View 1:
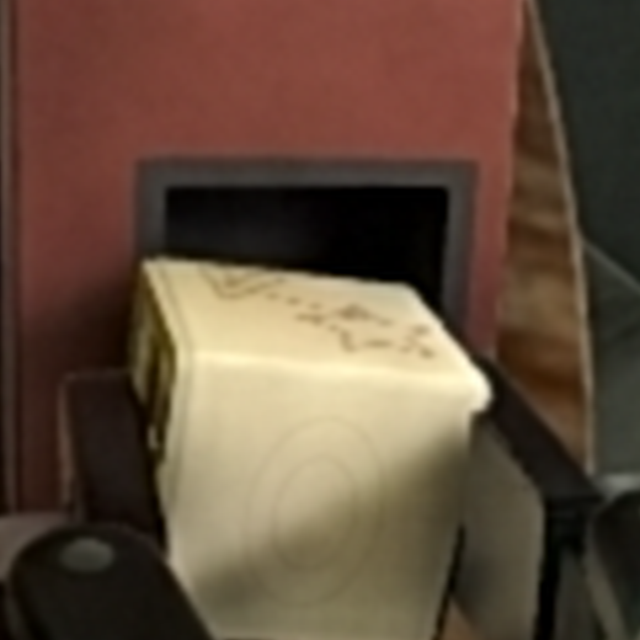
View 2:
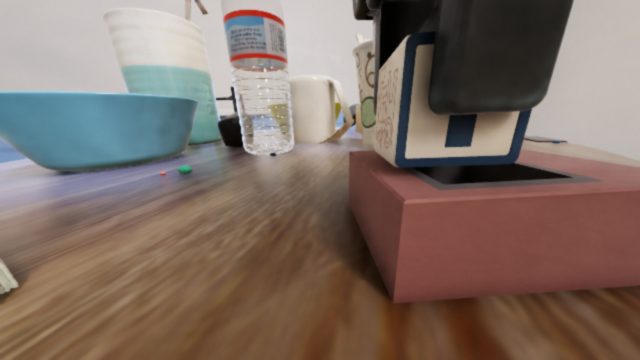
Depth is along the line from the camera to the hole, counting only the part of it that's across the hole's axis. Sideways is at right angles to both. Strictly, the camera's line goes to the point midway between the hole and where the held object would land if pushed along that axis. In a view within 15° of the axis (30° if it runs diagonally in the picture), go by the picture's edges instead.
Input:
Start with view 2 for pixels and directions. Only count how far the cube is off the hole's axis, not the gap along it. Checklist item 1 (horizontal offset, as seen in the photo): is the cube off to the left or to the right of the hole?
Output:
Left
